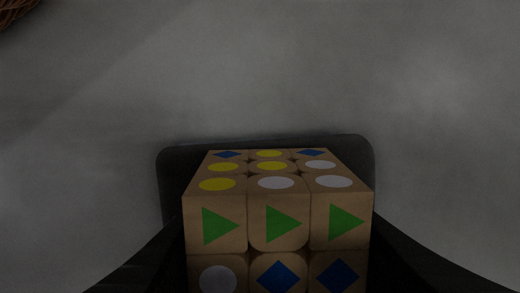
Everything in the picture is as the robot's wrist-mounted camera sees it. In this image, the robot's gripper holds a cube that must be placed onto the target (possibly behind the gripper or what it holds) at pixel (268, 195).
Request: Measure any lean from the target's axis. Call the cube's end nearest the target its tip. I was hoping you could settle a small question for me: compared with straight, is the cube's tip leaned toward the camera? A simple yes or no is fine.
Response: Yes
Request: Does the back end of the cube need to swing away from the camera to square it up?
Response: No
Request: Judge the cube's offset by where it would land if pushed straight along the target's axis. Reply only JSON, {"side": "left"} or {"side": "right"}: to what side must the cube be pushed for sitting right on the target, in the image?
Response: {"side": "right"}
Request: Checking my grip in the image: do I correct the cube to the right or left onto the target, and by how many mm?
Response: Right, 0.8 mm
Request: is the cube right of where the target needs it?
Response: no
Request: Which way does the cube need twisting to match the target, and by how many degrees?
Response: Counterclockwise, 3.0°
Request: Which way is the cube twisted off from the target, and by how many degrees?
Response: Clockwise, 3.0°
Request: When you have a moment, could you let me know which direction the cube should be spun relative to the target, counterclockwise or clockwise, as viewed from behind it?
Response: Counterclockwise
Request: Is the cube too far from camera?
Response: Yes
